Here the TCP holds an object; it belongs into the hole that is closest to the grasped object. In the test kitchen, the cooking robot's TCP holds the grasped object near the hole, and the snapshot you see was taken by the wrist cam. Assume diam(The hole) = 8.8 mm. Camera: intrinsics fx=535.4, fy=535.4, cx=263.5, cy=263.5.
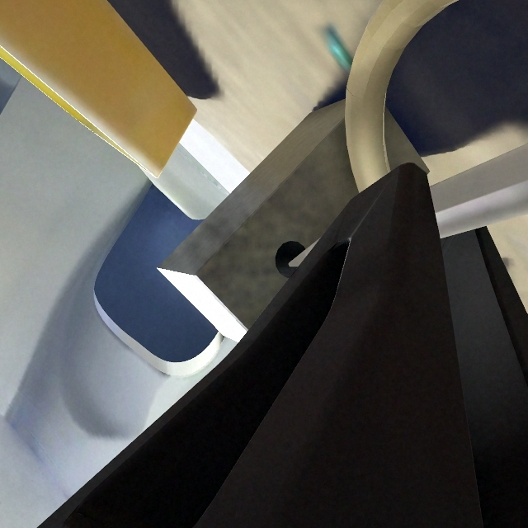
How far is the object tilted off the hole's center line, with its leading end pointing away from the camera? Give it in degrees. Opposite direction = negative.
2
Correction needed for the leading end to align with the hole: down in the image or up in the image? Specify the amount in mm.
Up, 1.1 mm
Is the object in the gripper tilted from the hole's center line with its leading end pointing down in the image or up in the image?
Down
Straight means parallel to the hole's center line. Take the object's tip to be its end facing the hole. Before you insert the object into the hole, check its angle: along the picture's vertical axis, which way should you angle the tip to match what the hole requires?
Up
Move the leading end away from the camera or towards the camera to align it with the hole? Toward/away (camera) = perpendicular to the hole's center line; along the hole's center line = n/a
Away
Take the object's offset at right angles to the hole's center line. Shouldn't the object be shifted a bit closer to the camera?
No
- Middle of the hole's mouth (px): (291, 259)
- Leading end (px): (290, 264)
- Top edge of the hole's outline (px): (293, 240)
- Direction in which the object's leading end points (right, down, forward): [-0.42, 0.17, 0.89]
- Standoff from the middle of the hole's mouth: 2.9 mm
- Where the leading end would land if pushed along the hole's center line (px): (284, 263)
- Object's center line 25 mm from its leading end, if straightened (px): (356, 271)
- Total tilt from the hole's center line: 12°
